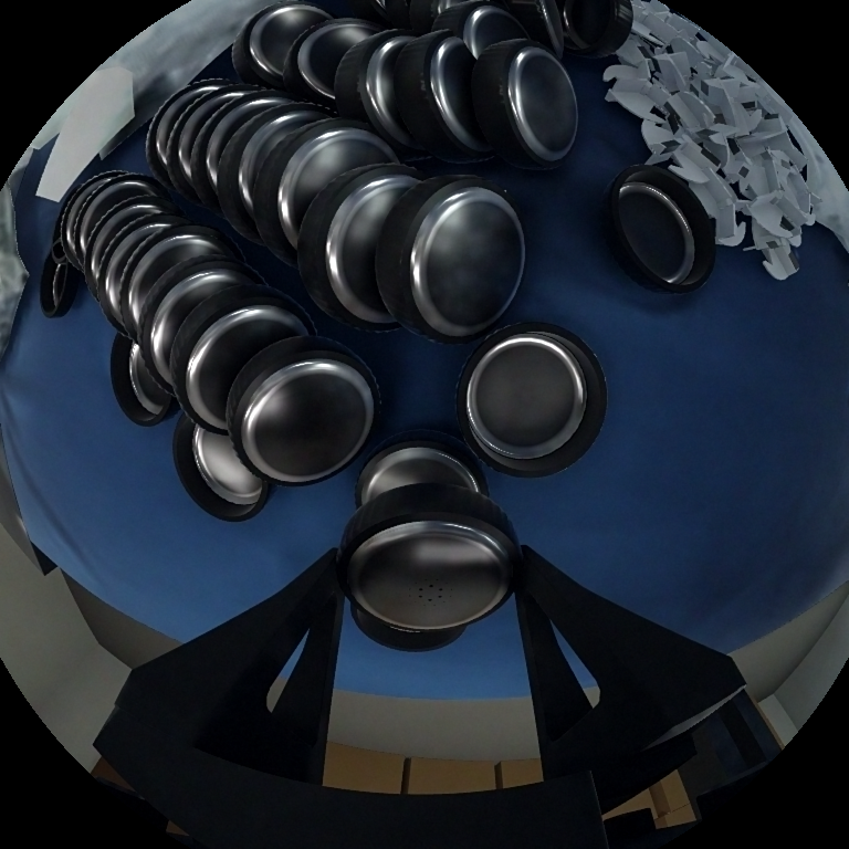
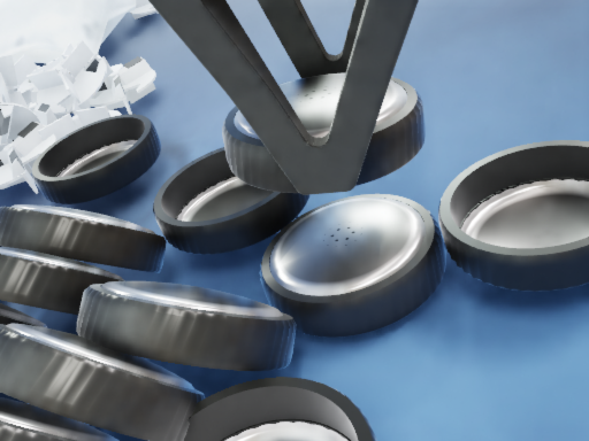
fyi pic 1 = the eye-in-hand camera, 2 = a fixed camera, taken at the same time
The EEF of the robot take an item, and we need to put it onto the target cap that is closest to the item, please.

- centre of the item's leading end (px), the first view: (429, 555)
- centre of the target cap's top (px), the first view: (420, 508)
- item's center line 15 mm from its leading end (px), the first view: (430, 589)
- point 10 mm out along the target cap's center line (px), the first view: (418, 521)
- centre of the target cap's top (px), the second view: (342, 234)
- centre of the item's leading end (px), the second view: (325, 147)
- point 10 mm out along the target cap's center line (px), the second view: (333, 207)
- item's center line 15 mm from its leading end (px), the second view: (318, 98)
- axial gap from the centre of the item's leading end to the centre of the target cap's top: 28 mm
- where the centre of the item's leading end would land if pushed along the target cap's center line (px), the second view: (350, 224)
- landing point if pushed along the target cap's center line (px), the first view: (431, 514)
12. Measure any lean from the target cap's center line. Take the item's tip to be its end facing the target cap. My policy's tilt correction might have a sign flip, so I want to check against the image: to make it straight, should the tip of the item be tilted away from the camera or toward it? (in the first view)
The tip should be tilted away from the camera.
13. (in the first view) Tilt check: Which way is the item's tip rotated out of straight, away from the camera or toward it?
The tip is rotated 7.4° toward the camera.
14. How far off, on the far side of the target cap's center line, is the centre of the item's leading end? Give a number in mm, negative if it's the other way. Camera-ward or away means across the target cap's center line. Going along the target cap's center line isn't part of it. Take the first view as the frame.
2
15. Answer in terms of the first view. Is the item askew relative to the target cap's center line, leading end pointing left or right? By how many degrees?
left, 4.6°
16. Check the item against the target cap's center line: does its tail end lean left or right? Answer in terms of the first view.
right
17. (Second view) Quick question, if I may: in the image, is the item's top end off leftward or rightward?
It is off 8.4° rightward.
